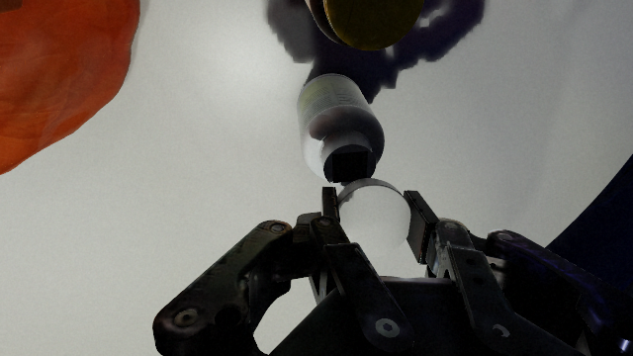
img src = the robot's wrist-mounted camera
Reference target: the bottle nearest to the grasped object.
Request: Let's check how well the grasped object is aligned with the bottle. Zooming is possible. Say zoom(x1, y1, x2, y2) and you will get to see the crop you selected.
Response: zoom(270, 140, 420, 290)
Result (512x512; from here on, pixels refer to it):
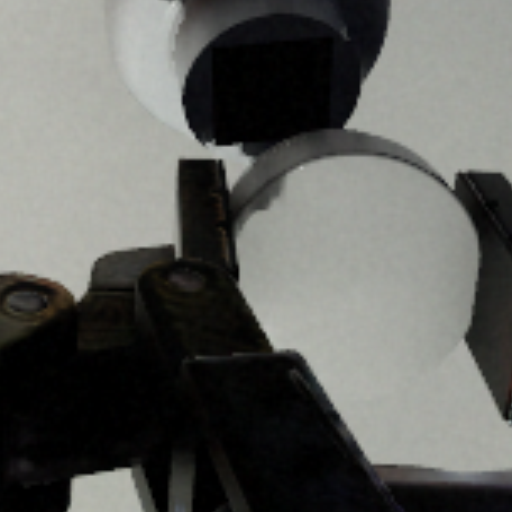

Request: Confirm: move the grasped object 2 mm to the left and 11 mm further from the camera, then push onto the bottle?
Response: Not yet. That move goes the wrong way. Tilt the grasped object's tail end 20.7 degrees further from the camera, pivoting on its leading end. Move the grasped object 2 mm to the left and 11 mm nearer to the camera. Then guide it straight on.

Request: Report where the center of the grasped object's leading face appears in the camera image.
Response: (331, 238)

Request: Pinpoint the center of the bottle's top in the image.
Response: (272, 93)

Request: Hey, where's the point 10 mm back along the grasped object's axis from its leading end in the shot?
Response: (341, 263)

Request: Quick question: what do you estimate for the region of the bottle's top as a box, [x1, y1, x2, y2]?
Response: [181, 13, 362, 165]

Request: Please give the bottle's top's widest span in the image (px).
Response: 182 px

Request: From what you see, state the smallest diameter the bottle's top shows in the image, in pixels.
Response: 147 px

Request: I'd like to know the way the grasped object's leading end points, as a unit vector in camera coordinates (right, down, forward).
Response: [0.00, -0.27, 0.96]

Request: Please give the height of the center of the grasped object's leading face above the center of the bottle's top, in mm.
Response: 28 mm

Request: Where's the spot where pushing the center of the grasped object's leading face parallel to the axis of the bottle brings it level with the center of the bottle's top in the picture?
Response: (296, 135)

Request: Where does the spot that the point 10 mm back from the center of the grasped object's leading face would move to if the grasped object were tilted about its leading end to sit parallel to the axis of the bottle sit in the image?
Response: (345, 282)
